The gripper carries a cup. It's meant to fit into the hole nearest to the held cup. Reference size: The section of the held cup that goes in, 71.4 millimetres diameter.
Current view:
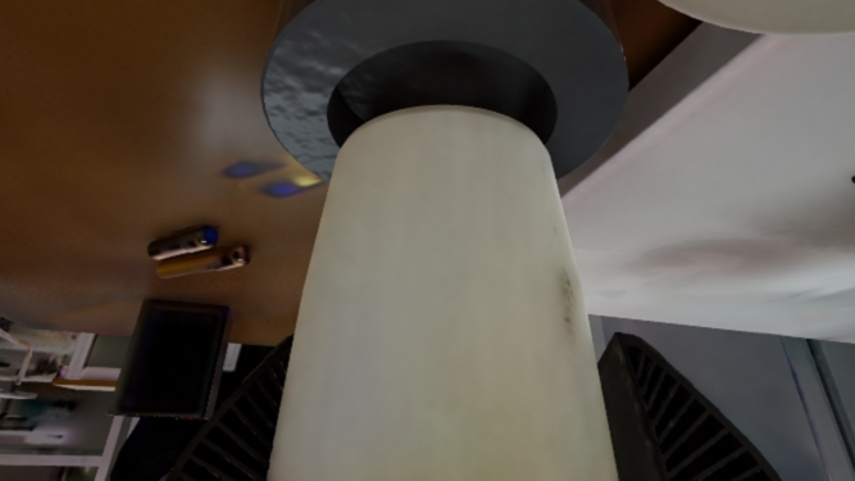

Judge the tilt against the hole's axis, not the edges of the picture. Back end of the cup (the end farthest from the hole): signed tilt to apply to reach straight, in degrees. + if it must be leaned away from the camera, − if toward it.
-4°
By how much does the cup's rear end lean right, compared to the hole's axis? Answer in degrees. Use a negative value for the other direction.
0
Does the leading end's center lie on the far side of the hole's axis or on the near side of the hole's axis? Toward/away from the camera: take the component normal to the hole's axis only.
far side
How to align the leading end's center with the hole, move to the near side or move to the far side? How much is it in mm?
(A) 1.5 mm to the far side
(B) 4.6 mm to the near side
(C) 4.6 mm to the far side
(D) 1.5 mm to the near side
B
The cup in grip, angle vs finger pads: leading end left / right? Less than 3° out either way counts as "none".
none
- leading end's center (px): (441,162)
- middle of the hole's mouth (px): (440,129)
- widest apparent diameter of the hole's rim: 230 px
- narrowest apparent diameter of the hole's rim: 145 px
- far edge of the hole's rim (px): (440,186)
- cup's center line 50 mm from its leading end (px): (440,317)
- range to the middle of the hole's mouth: 14.7 cm
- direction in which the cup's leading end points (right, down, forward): [0.03, -0.91, 0.41]
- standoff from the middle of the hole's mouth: 9.8 mm
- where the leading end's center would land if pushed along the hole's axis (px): (441,138)
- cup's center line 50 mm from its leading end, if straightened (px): (442,315)
